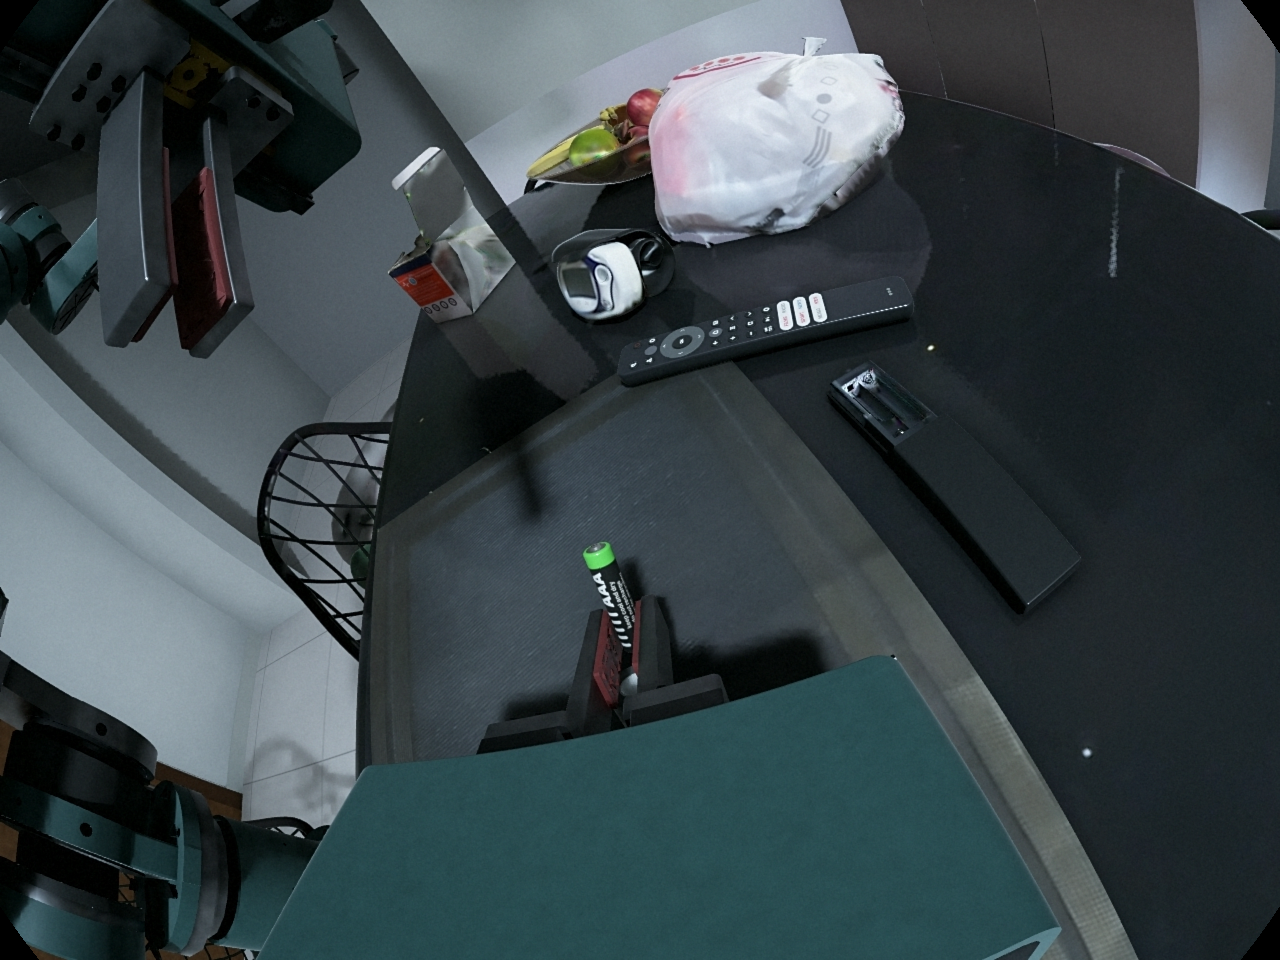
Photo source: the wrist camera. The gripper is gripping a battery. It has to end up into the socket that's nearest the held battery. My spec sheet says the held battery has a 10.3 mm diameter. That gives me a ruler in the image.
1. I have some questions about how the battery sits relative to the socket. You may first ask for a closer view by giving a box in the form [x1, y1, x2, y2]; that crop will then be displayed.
[550, 530, 750, 730]
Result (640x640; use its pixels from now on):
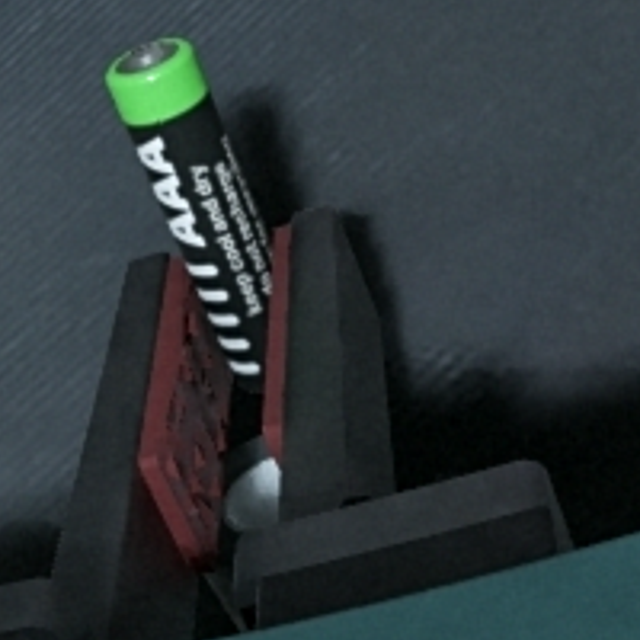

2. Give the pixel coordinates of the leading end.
[277, 370]

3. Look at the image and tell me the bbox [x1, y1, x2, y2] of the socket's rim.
[227, 458, 319, 529]

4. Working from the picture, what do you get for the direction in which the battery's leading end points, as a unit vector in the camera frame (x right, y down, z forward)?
[0.33, 0.91, 0.24]

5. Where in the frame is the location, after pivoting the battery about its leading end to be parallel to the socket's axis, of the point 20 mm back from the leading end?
[208, 243]

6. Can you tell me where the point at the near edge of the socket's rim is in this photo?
[287, 520]

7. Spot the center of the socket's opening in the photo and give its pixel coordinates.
[273, 493]

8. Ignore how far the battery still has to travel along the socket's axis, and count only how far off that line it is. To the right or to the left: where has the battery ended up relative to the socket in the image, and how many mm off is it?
To the right, 8 mm

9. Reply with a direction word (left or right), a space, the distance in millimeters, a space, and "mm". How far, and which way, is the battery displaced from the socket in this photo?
right 8 mm

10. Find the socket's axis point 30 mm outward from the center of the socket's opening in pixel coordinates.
[168, 313]

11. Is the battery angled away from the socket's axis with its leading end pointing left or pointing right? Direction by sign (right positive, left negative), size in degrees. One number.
-5

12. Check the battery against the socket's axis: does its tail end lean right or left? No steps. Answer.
right

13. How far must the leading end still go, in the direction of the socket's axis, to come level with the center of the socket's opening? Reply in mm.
14 mm

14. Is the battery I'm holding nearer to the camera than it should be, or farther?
It's farther than it should be.

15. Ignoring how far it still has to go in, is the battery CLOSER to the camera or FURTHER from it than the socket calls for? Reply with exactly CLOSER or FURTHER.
FURTHER

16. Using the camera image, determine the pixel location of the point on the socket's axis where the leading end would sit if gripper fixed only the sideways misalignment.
[225, 411]

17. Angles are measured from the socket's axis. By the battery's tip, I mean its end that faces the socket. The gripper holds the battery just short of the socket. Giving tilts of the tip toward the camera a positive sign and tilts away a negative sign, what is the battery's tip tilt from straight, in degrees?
+3°

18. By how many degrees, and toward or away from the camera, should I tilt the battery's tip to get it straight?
3 degrees, away from the camera.

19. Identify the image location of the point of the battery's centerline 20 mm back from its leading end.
[219, 233]

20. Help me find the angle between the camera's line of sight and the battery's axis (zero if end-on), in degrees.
59

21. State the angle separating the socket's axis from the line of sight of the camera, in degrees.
53
